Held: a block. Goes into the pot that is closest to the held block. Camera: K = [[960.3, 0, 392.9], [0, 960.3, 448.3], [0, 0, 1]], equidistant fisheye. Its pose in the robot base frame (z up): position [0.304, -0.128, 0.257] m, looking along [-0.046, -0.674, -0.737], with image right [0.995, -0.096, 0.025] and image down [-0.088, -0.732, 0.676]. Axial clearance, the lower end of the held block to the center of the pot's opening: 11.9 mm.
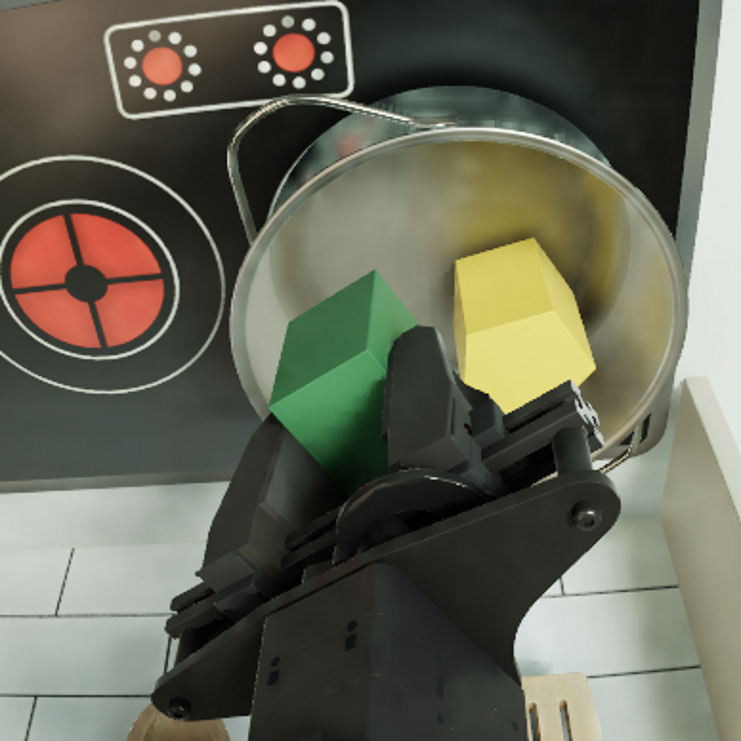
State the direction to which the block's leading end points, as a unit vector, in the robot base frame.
[0.04, -0.09, -0.99]
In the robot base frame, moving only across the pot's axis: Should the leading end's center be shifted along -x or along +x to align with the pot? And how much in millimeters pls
+x, 21.5 mm
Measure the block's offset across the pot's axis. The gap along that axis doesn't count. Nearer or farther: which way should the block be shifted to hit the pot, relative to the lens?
Farther
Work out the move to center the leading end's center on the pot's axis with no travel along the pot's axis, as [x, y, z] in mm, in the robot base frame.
[21.5, -7.9, 0.0]
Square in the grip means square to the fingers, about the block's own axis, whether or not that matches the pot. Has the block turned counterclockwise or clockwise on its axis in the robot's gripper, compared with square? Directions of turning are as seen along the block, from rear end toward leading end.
Clockwise
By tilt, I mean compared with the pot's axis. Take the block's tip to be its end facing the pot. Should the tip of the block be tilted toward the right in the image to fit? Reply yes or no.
no
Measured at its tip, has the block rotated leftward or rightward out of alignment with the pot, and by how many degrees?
Rightward, 3°
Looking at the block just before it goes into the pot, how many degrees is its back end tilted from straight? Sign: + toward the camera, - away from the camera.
+5°
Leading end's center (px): (377, 353)
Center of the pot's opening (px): (462, 342)
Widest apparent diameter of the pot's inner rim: 437 px
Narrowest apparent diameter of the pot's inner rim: 353 px
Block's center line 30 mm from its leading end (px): (372, 425)
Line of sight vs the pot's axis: 37°
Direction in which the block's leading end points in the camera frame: [0.03, -0.61, 0.79]
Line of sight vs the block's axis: 32°
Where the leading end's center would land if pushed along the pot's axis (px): (377, 325)
